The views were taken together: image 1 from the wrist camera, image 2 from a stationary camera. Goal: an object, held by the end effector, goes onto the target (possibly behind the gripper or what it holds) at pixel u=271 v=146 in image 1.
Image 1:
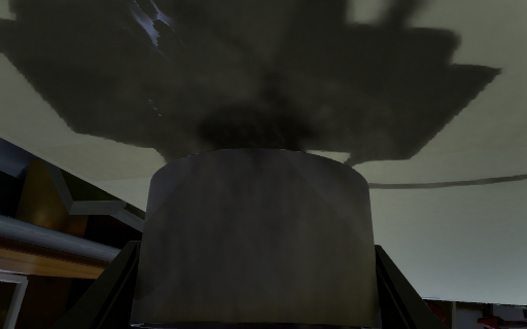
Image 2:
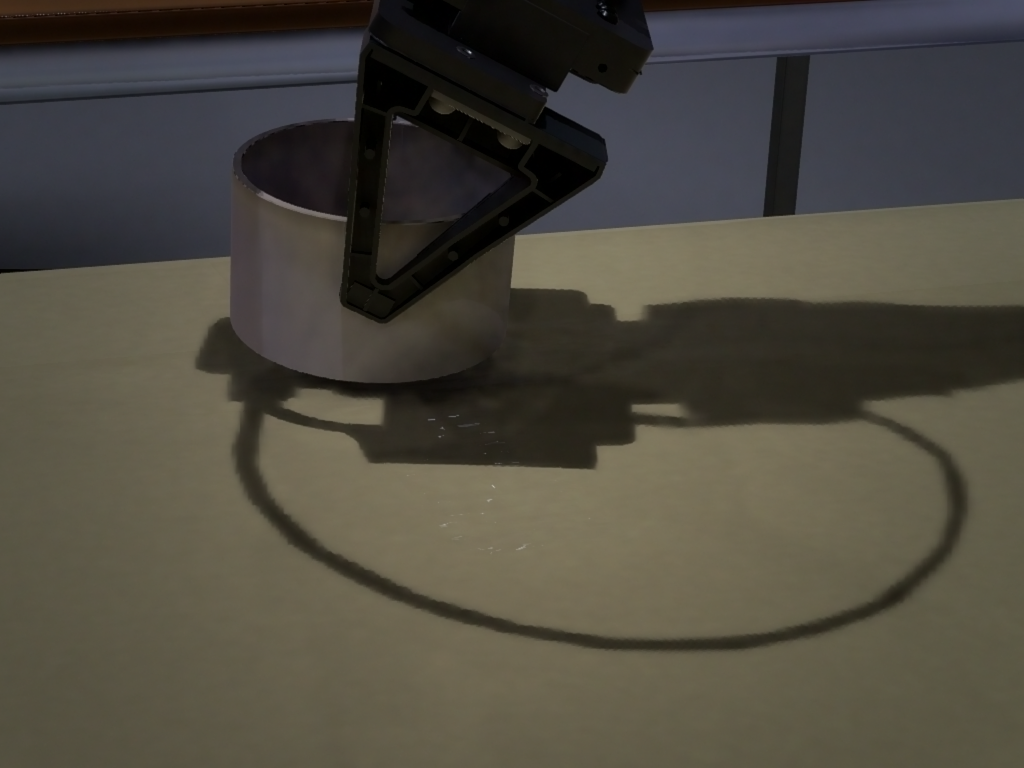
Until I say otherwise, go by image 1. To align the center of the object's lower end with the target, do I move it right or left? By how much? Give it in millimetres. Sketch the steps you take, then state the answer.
Leading end at [259, 195], target at [271, 146]
Gap along the axis ≈ 18.3 mm
Pushed straight on, it lands at [263, 151]
Its miss has a component of 7.5 px left
Scale that way ≈ 2.53 px/mm
Offset = 7.5 / 2.53 = 3.0 mm
=> Right, 3.0 mm
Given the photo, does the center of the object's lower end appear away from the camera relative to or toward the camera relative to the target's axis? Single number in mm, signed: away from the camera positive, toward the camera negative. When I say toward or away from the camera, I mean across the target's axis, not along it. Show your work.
Image 1: leading end at [259, 195], target at [271, 146]
Image 2: leading end at [369, 318], target at [389, 378]
Let g be the gap along the axis, d the offset away from image 1's camera, and s the offset to the right in image 1
s ≈ -2.9 mm
In image 1 it looks 19.2 mm out along the axis: 0.92 g + 0.4 d = 19.2
In image 2 it looks -5.9 mm across the axis (right is positive): -1.0 d - 0.05 s = -5.9
Solving: g = 18.2 mm, d = 6.0 mm
=> 6.0
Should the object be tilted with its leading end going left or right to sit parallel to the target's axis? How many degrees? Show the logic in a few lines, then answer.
Leading end at [259, 195]
30 mm back along its center line: [257, 274]
If it were straight, that would be at [252, 274]
The difference has a component of 4.6 px right
At about 2.8 px/mm, that's 4.6 / 2.8 = 1.6 mm
Its back end leans asin(1.6 / 30) = 3° that way, so its leading end points left
=> Right, 3°
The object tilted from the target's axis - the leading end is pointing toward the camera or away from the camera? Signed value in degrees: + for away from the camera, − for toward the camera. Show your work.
If it were straight, the object would be seen about 73° from end-on
It's seen about 70° from end-on
Its back end leans 73 - 70 = 3° toward the camera, so its leading end points away from the camera
=> 3
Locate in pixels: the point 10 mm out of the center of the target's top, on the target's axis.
[269, 170]
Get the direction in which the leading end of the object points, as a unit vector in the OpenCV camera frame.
[0.02, -0.91, 0.41]
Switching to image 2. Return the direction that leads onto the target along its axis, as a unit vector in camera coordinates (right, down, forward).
[-0.03, 0.91, 0.42]
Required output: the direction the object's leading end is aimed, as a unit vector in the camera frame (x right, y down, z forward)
[-0.08, 0.88, 0.46]
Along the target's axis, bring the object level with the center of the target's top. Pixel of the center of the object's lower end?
[369, 374]
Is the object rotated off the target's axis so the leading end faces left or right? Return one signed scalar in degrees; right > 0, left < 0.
-3
